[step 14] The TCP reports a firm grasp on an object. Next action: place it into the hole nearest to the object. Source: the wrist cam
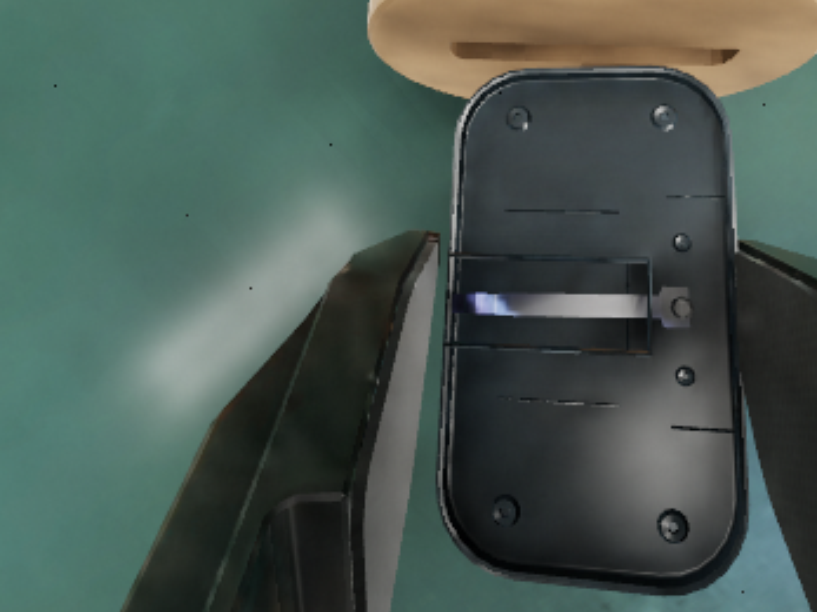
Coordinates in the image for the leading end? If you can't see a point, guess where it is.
[589, 70]
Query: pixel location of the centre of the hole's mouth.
[591, 54]
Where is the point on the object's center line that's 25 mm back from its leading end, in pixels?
[589, 235]
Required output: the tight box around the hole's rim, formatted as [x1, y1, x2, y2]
[449, 41, 740, 65]
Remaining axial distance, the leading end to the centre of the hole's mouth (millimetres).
3 mm
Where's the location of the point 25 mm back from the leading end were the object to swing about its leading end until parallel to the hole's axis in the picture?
[590, 235]
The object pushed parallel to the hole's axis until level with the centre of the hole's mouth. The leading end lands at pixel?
[589, 50]
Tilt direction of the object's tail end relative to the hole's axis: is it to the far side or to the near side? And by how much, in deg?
0°
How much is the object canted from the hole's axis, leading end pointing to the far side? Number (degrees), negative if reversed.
0
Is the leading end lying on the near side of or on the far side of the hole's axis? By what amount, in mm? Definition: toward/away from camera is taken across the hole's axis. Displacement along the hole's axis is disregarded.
2 mm to the near side
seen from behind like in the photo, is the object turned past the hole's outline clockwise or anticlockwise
anticlockwise
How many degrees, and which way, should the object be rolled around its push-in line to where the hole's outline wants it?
10° clockwise.
